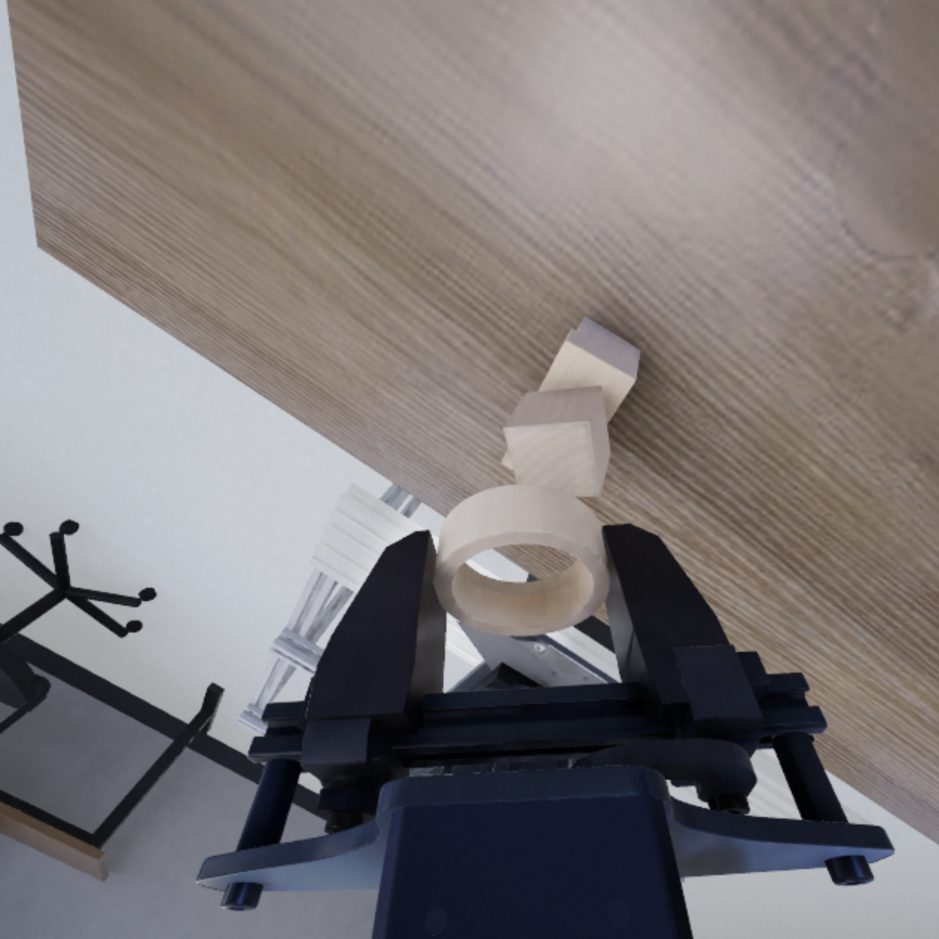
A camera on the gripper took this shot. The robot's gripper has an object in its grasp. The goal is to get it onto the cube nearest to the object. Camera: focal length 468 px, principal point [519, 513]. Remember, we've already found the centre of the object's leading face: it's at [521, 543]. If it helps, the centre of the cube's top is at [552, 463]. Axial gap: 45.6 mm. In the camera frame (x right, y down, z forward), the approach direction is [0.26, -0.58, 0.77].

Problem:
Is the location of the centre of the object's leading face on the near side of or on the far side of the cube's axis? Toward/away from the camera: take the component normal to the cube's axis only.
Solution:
near side
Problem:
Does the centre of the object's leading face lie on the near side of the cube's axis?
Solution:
yes
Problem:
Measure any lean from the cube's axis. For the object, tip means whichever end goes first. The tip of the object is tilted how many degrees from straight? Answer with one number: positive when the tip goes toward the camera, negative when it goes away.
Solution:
+3°
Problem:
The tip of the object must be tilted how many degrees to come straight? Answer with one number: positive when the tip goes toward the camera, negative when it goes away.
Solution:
-3°
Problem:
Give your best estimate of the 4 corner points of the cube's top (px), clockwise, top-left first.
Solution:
[501, 427], [591, 420], [600, 497], [518, 499]
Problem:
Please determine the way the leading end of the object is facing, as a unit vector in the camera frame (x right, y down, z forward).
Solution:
[-0.02, -0.70, 0.71]
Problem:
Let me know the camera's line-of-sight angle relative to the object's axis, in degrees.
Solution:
48°
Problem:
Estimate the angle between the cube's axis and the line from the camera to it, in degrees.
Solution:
32°
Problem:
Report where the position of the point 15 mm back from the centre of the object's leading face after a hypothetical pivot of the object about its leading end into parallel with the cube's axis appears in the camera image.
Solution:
[504, 583]
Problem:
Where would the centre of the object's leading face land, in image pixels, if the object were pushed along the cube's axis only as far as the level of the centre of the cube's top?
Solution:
[555, 458]
